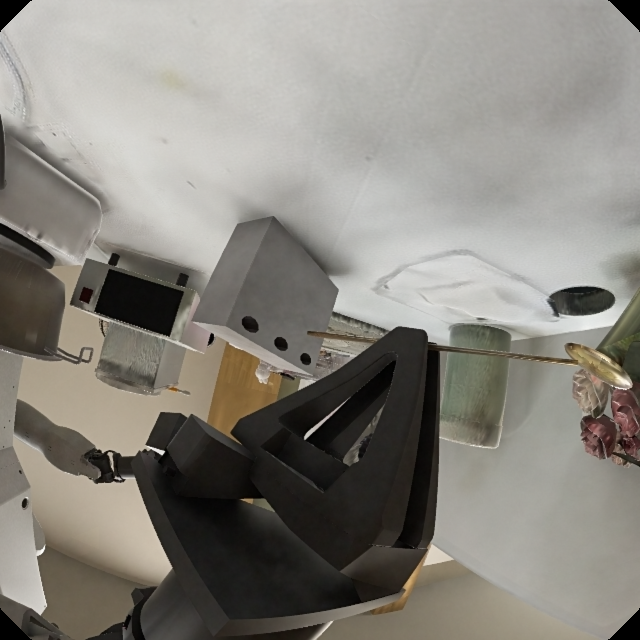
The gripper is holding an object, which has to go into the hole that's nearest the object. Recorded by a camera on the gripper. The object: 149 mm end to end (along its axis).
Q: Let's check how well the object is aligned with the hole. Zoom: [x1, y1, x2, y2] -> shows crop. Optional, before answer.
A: [240, 260, 360, 380]
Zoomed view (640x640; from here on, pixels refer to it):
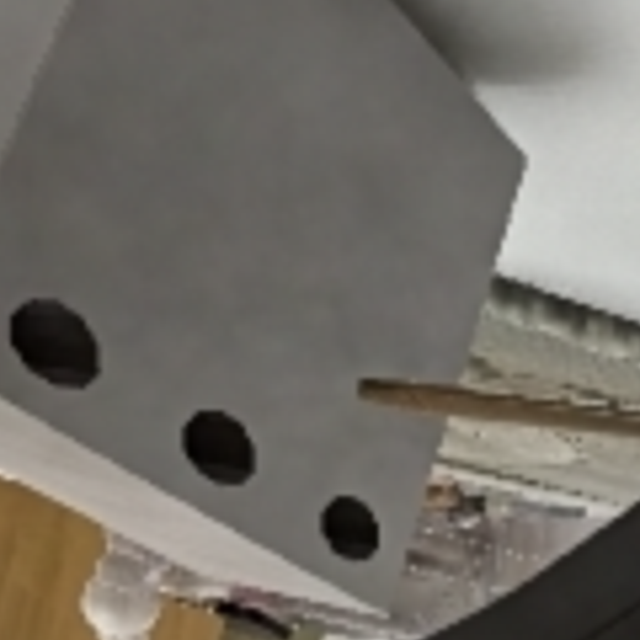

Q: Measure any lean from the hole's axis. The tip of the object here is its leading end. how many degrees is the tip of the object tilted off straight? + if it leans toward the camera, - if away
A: -11.8°

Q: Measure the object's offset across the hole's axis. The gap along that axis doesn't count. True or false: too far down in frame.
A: False

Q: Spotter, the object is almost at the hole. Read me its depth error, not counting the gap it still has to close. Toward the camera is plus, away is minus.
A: -1.7 mm

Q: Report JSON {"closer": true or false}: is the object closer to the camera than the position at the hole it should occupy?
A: {"closer": false}
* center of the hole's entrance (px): [220, 447]
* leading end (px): [364, 391]
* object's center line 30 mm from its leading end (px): [593, 418]
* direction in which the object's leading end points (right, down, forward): [-0.70, -0.05, 0.71]
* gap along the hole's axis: 16.4 mm
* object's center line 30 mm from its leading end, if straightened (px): [629, 422]
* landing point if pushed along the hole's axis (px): [241, 375]
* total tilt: 11.8°
